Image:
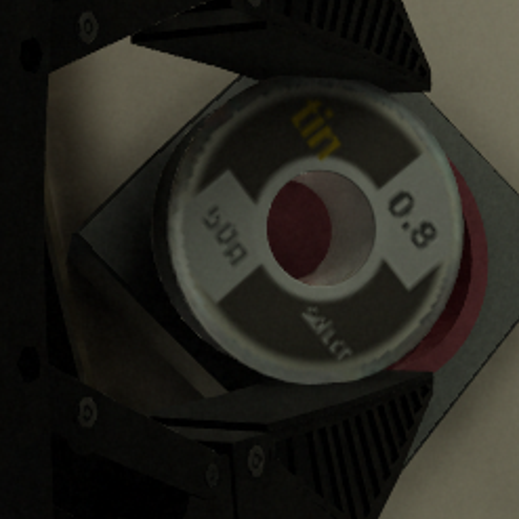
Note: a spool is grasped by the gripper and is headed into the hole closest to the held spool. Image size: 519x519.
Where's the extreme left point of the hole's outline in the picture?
(228, 221)

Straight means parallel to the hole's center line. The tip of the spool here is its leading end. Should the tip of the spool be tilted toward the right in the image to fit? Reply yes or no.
yes

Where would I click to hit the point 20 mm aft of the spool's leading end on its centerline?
(308, 231)

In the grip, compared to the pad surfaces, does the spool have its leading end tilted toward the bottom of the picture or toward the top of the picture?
up

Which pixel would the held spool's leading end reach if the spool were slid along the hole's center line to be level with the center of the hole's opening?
(272, 241)

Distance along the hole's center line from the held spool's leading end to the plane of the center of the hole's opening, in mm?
10.4 mm

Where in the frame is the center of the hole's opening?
(354, 245)

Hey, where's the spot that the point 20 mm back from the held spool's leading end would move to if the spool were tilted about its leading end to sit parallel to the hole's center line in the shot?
(309, 205)

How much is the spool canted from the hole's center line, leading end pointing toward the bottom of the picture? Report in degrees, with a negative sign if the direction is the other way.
-14

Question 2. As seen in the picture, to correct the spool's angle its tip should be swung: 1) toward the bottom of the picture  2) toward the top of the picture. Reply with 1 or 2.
1

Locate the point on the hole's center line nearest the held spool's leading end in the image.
(369, 234)

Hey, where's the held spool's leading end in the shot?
(283, 230)

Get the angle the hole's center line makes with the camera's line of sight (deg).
22

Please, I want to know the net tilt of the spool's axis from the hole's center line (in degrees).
14
